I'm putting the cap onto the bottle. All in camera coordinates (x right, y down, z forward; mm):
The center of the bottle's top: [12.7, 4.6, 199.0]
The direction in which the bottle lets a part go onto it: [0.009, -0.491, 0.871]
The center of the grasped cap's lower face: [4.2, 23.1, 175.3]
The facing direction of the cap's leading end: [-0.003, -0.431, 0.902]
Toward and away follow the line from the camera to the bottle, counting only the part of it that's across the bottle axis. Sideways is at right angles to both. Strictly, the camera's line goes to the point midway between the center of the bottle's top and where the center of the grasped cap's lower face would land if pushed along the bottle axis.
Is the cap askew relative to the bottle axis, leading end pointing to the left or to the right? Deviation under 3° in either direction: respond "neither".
neither
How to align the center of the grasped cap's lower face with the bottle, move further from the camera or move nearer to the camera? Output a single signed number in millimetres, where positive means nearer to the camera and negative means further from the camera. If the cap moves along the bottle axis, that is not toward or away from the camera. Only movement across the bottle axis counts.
+3.9
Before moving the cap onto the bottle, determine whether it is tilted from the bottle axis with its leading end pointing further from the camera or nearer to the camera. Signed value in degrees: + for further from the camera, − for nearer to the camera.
+4
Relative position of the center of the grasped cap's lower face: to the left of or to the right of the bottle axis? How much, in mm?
Left, 8.5 mm
